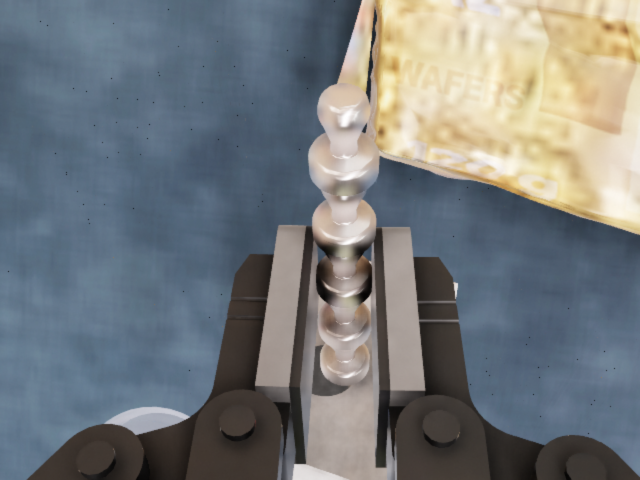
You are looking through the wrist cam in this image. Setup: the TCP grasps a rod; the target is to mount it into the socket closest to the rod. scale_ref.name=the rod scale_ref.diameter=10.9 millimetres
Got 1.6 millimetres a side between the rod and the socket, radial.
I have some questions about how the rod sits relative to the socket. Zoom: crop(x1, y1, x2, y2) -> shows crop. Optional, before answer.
crop(230, 150, 500, 420)
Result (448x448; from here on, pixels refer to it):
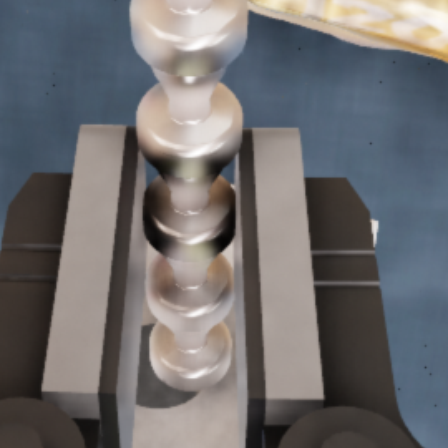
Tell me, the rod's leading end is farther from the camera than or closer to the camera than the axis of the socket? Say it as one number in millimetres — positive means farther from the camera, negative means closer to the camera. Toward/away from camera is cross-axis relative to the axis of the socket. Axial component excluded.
0.0
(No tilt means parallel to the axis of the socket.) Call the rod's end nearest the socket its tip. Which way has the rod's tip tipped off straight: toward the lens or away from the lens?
Away from the lens, by 8°.
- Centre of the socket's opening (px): [159, 364]
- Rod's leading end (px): [190, 356]
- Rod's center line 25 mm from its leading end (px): [190, 255]
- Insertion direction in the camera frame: [0.03, 0.72, 0.69]
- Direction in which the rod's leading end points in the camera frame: [0.03, 0.62, 0.79]
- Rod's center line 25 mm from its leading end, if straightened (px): [189, 232]
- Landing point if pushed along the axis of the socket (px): [190, 364]
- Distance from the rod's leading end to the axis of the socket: 4.3 mm
